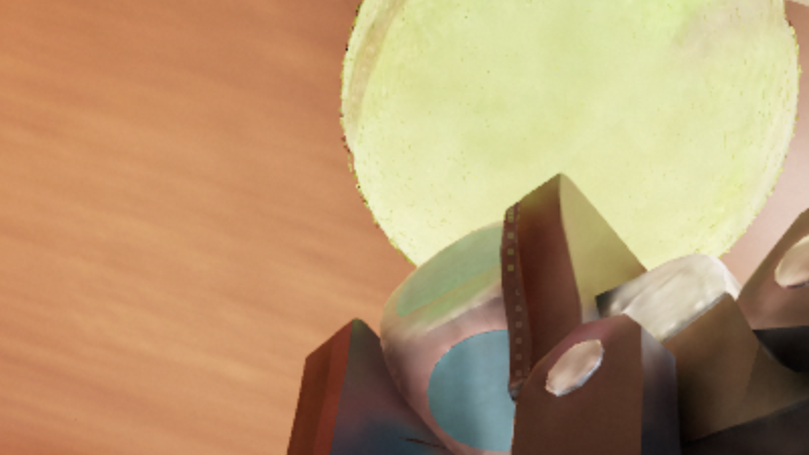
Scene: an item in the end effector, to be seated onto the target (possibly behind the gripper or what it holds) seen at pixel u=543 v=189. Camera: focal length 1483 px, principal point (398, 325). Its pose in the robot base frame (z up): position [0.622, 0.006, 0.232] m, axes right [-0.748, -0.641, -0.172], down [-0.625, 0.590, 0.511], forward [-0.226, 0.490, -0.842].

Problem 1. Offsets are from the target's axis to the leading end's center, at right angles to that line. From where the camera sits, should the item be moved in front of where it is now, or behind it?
in front
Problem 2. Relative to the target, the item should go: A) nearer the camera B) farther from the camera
A
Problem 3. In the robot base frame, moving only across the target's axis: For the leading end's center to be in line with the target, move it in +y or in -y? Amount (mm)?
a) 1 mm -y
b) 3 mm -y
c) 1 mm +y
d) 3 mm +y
b
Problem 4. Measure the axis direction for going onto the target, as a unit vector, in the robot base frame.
[0.00, 0.00, -1.00]
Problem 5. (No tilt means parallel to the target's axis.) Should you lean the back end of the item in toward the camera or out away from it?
away
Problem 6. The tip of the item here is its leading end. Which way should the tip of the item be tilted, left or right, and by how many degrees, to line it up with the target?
Right, 4 degrees
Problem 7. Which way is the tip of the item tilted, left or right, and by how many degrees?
Left, 4 degrees
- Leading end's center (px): (508, 295)
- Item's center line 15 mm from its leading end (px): (503, 358)
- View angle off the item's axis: 26°
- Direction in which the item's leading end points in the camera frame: [0.10, -0.45, 0.89]
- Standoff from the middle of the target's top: 24 mm
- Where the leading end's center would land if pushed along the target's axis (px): (529, 201)
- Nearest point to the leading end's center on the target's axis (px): (524, 283)
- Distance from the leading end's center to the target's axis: 3 mm
